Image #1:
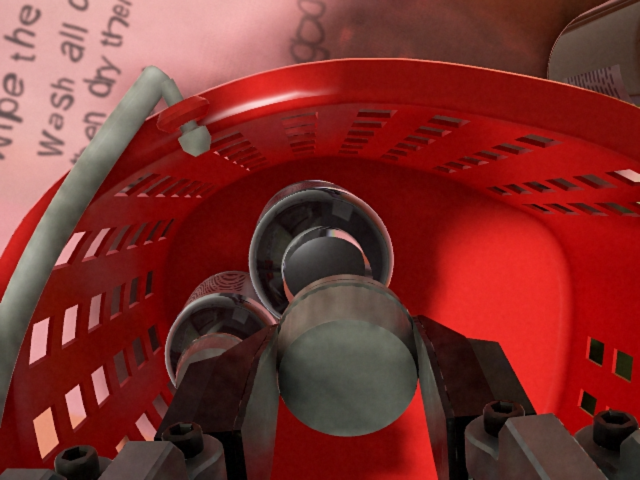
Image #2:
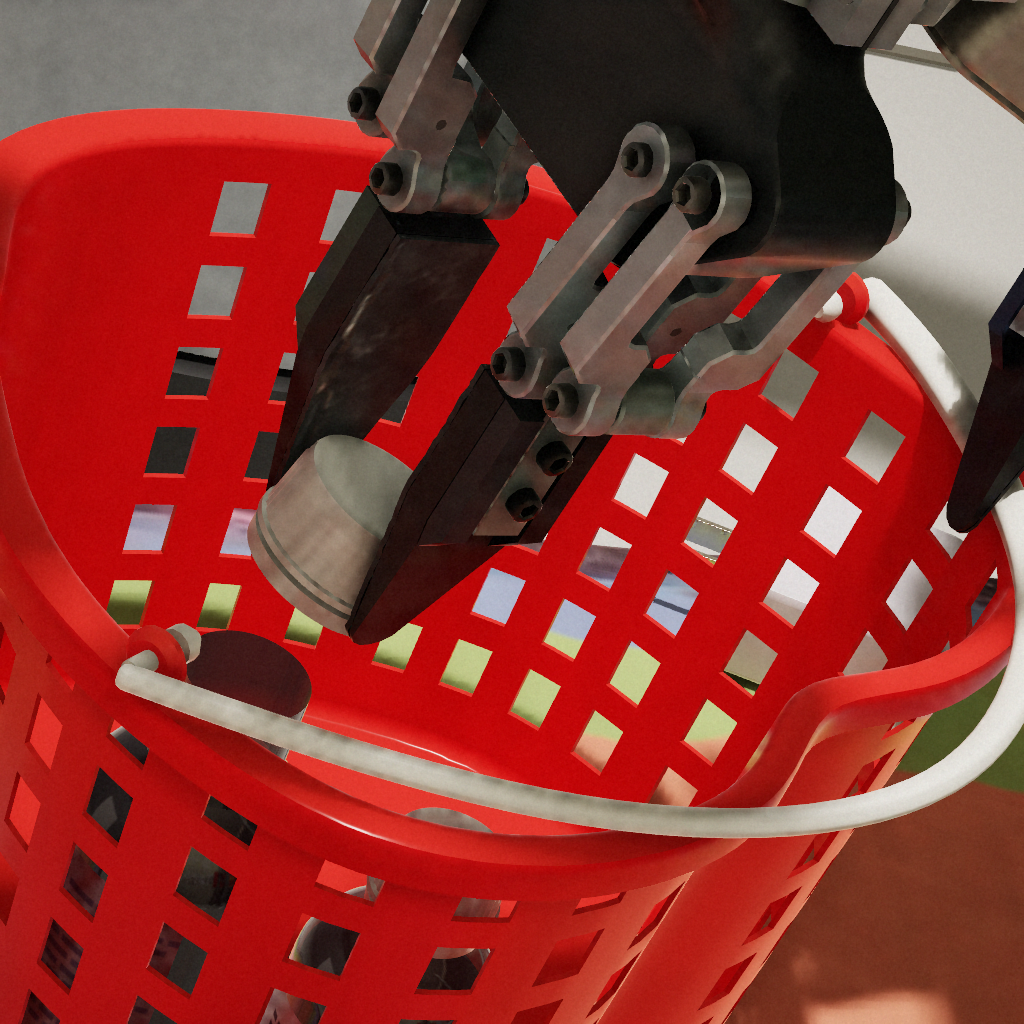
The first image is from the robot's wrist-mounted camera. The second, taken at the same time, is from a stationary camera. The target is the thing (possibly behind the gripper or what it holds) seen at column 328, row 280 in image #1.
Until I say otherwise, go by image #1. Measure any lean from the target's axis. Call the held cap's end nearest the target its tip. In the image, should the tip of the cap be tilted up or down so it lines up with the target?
down

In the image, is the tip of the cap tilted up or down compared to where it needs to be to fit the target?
up

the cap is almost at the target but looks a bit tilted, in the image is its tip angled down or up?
its tip is angled up.

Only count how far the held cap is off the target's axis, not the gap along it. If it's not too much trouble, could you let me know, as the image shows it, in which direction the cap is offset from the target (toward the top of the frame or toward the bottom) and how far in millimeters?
Toward the bottom of the frame, 8 mm

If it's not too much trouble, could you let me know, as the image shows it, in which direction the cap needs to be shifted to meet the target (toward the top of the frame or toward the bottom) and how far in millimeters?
Toward the top of the frame, 8 mm

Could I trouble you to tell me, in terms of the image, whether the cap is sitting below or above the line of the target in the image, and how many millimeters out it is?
Below, 8 mm

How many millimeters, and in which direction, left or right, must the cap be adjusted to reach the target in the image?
3 mm, left

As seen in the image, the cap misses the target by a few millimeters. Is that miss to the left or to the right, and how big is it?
To the right, 3 mm

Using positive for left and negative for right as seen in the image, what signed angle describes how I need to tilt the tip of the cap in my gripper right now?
4°

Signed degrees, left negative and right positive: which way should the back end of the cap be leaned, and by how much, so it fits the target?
+4°
